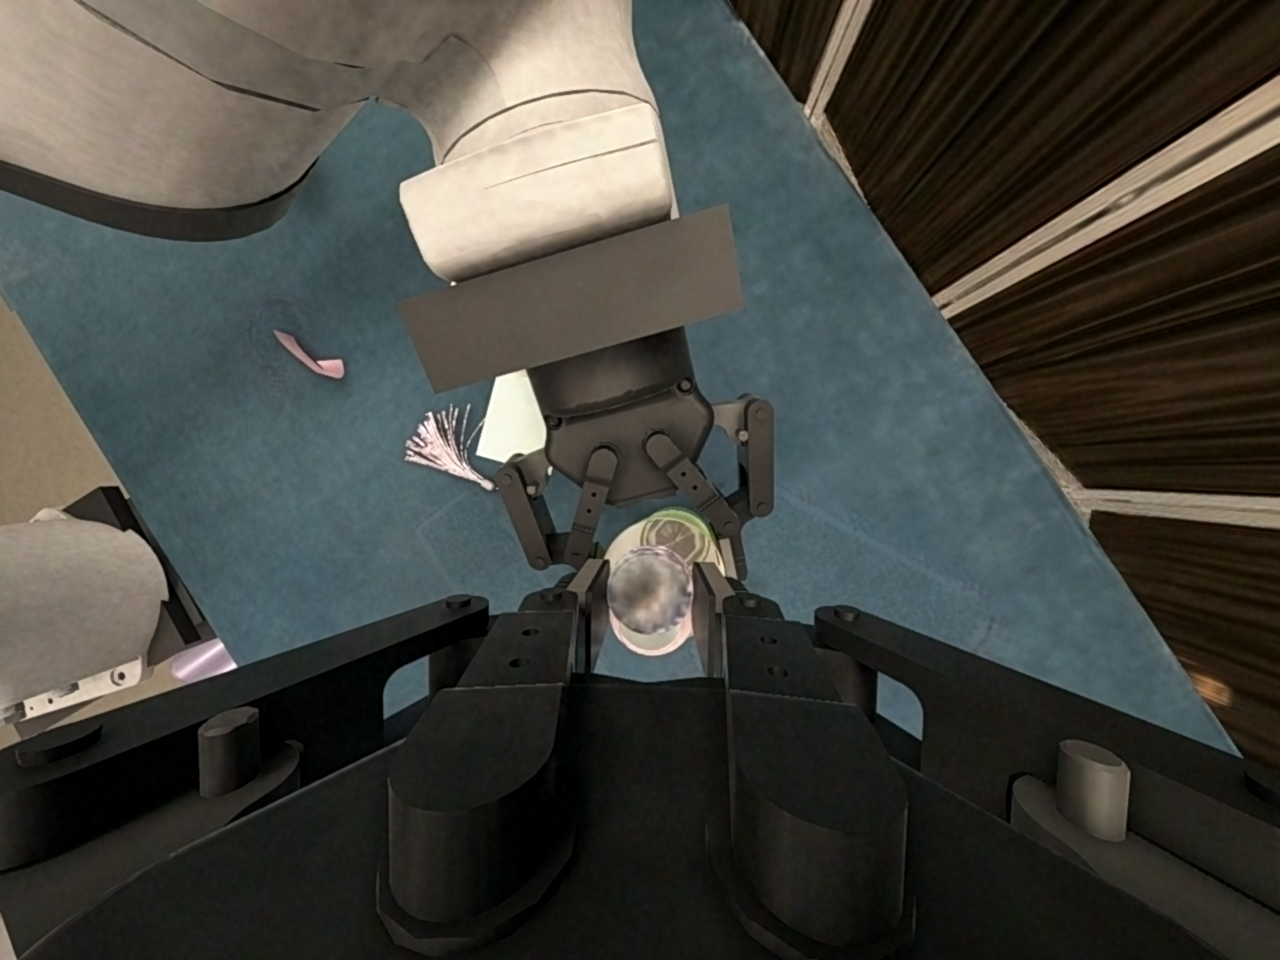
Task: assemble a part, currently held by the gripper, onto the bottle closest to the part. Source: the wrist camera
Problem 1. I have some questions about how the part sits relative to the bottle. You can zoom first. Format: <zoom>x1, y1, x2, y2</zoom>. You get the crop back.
<zoom>580, 500, 800, 720</zoom>
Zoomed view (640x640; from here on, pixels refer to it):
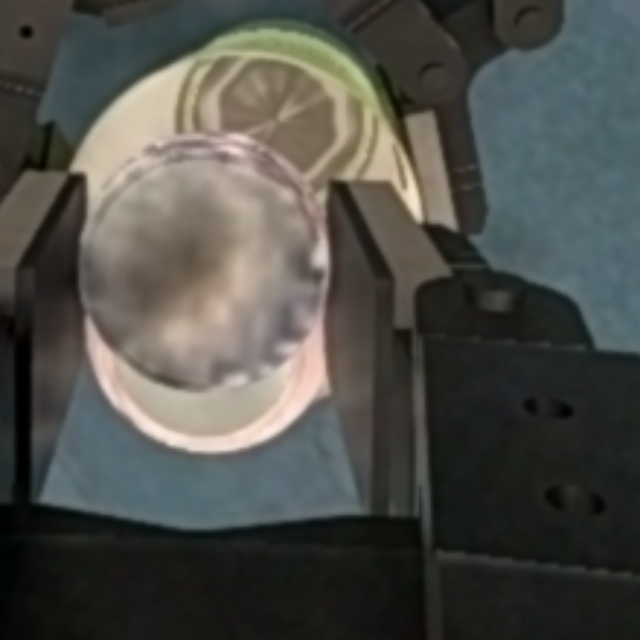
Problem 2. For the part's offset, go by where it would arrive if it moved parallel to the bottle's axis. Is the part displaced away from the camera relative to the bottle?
No
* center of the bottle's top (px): (202, 348)
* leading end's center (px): (207, 251)
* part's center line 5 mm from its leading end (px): (206, 265)
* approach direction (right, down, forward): [0.07, -0.03, 1.00]
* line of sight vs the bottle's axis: 21 degrees
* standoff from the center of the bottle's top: 5 mm
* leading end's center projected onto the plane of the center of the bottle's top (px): (208, 238)
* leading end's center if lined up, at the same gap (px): (200, 366)
